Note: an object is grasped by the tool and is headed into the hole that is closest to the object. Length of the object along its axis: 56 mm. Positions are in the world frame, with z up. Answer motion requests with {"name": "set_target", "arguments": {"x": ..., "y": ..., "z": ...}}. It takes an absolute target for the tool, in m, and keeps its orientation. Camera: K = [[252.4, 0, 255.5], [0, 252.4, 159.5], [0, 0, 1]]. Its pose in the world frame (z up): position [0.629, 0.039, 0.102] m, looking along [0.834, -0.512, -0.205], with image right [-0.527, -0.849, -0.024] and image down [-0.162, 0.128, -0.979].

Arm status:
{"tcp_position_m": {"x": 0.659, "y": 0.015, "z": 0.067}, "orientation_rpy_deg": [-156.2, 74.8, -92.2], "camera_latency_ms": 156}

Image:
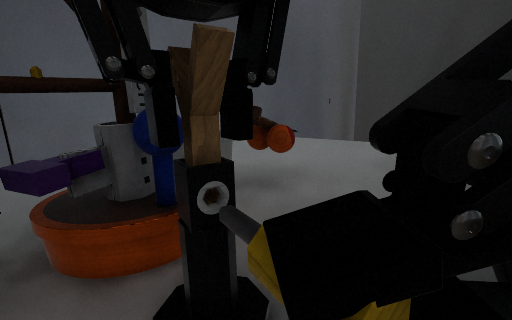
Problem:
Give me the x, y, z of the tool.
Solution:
{"x": 0.659, "y": 0.015, "z": 0.067}
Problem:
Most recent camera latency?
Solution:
156 ms
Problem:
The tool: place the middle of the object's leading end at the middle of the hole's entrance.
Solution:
{"name": "set_target", "arguments": {"x": 0.679, "y": 0.010, "z": 0.064}}
